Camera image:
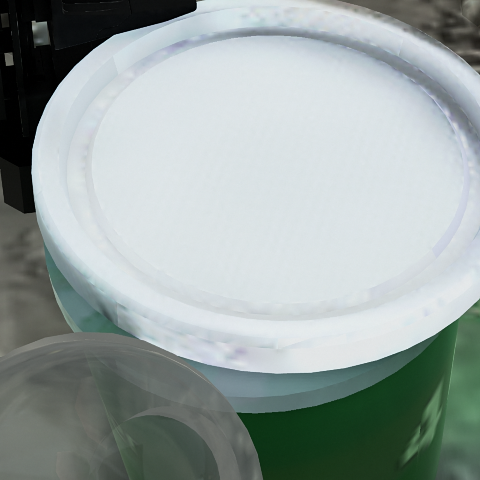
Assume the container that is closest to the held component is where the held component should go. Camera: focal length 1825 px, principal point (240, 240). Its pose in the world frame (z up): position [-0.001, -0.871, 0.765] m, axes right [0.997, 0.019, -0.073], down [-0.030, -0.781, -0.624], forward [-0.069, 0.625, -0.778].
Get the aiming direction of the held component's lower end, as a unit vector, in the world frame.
[-0.09, -0.05, -0.99]
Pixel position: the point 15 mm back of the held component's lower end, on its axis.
(278, 157)
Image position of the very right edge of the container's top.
(477, 194)
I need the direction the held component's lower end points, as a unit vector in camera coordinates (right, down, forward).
[-0.02, 0.66, 0.75]
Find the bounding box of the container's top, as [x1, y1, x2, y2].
[43, 59, 479, 397]
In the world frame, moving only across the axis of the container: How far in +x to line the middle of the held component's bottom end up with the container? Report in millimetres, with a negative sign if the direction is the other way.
-9
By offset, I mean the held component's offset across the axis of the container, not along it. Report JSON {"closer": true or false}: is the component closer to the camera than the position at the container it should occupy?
{"closer": false}
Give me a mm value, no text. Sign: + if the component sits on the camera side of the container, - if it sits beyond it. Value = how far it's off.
-7
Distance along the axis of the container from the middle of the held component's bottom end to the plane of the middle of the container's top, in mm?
14 mm
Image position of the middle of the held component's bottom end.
(276, 180)
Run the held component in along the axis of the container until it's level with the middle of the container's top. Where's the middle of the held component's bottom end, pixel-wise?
(278, 201)
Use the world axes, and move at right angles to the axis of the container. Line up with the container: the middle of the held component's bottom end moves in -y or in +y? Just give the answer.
-y
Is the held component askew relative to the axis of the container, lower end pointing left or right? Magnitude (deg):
left, 5.5°
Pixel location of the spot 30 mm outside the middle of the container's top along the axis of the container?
(255, 171)
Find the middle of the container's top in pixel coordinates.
(259, 215)
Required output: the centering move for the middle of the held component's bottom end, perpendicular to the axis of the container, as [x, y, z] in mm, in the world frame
[-8.5, -7.9, 0.0]
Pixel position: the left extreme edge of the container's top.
(42, 236)
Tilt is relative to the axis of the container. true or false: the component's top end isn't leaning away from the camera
false
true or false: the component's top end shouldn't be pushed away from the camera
true
